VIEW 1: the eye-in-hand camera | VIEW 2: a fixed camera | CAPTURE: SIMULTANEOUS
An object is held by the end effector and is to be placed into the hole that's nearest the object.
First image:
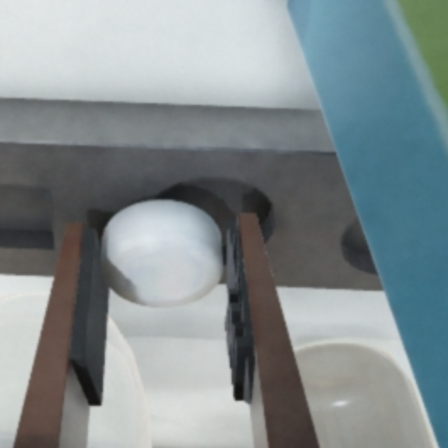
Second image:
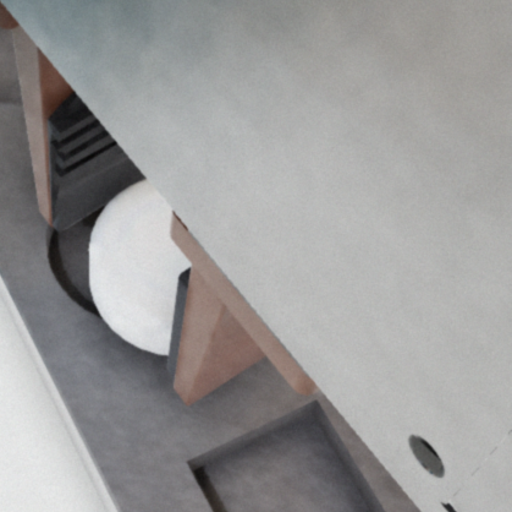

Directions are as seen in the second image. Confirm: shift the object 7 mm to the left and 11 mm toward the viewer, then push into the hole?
No. That move goes the wrong way. Move the object 7 mm to the left and 11 mm away from the viewer. Then guide it straight in.
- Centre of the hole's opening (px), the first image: (206, 226)
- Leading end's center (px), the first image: (161, 240)
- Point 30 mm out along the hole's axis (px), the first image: (215, 320)
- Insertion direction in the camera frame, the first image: [0.04, -0.74, 0.67]
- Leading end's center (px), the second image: (176, 277)
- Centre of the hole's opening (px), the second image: (141, 238)
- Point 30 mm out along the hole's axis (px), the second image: (143, 154)
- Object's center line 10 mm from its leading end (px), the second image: (178, 252)
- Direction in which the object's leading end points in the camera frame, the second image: [0.06, 0.48, 0.88]
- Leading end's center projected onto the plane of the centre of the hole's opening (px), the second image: (175, 289)
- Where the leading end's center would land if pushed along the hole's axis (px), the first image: (161, 226)
